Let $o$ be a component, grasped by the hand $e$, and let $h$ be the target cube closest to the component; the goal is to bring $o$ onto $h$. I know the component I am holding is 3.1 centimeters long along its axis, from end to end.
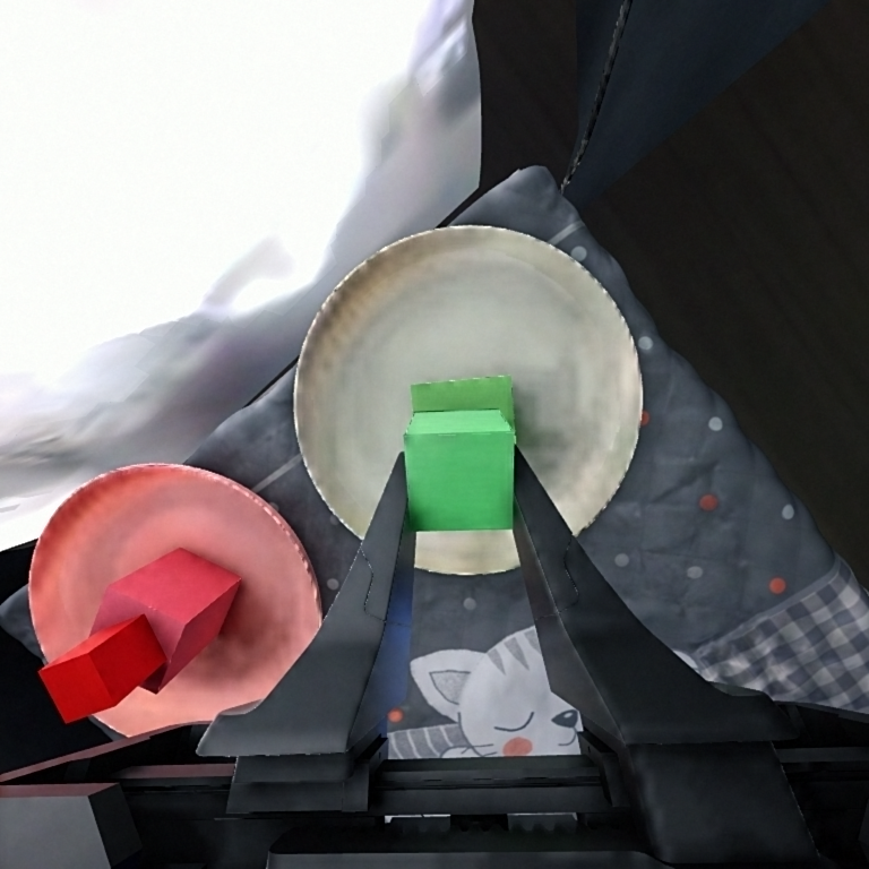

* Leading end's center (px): (457, 449)
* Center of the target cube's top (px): (464, 430)
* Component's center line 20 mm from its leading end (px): (459, 469)
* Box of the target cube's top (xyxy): [409, 374, 518, 482]
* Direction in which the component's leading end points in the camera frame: [0.03, -0.27, 0.96]
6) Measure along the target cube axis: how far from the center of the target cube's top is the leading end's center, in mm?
Unclear from nearly end-on: probably 35 to 53 mm. A look from the side would settle it.
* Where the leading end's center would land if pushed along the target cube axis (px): (457, 437)
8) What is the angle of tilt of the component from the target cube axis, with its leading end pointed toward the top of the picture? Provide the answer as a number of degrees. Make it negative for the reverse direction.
+10
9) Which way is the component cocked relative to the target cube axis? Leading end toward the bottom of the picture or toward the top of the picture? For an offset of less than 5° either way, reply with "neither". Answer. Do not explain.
Up
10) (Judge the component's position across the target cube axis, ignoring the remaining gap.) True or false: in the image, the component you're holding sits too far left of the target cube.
True
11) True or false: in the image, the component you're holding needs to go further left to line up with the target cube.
False
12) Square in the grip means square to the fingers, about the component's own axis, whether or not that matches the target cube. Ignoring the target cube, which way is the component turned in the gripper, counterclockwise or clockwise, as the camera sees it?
It's turned clockwise in the gripper.
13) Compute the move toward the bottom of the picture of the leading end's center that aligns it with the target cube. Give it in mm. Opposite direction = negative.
-3.5
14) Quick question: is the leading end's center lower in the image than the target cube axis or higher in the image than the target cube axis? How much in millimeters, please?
3.5 mm lower
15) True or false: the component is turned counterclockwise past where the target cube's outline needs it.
False
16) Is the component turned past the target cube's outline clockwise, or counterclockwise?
clockwise
